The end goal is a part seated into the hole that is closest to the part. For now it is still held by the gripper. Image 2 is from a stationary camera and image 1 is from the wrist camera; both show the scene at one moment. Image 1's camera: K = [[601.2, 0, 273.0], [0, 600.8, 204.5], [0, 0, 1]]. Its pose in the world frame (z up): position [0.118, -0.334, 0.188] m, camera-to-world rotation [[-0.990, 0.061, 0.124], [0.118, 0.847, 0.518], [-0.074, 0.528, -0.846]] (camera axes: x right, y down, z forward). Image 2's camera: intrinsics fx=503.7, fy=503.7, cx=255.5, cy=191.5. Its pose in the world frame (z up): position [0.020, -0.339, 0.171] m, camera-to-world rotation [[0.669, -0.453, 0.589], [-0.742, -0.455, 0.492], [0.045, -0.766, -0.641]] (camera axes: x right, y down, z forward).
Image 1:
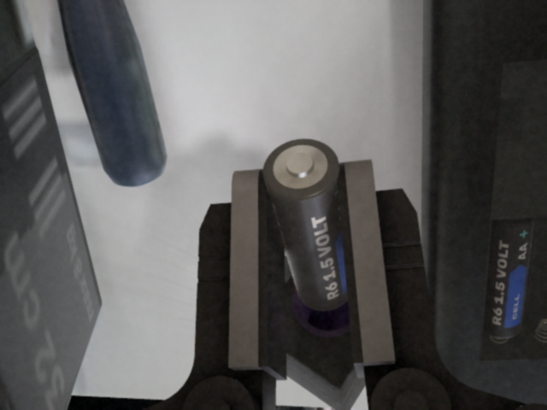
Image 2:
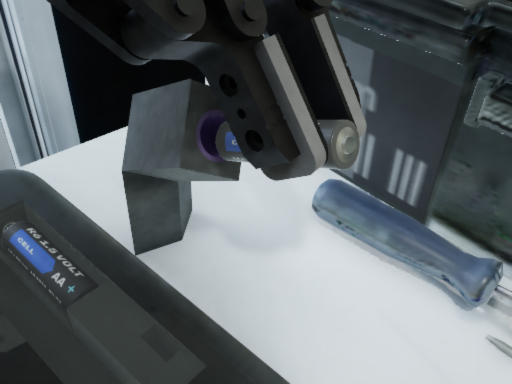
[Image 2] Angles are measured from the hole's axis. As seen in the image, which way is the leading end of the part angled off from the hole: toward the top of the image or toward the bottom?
top
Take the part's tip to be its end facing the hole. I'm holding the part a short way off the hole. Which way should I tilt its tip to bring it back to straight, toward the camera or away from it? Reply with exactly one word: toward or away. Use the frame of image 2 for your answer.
away
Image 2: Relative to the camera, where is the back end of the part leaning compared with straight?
Away from the camera
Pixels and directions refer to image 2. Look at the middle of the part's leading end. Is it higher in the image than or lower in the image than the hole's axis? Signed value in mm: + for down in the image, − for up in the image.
2.1
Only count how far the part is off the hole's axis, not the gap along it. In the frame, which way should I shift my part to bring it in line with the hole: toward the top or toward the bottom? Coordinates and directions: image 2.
top
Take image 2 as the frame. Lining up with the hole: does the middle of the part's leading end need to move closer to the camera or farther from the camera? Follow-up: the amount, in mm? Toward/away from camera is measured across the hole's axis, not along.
1.3 mm closer
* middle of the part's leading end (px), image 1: (324, 286)
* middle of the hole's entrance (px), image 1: (328, 301)
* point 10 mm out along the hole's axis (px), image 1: (326, 287)
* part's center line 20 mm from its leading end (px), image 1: (316, 245)
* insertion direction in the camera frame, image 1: [0.14, 0.47, 0.87]
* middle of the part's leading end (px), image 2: (229, 140)
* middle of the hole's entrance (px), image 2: (217, 135)
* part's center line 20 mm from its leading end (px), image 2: (272, 142)
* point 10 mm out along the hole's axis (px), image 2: (235, 133)
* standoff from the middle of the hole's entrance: 4.7 mm
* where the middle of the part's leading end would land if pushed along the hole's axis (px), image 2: (221, 141)
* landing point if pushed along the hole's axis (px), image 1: (325, 292)
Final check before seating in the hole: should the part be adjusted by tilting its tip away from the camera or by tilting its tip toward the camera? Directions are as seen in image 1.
It should be adjusted by tilting its tip 6° away from the camera.
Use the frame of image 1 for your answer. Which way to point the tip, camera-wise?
Away from the camera.
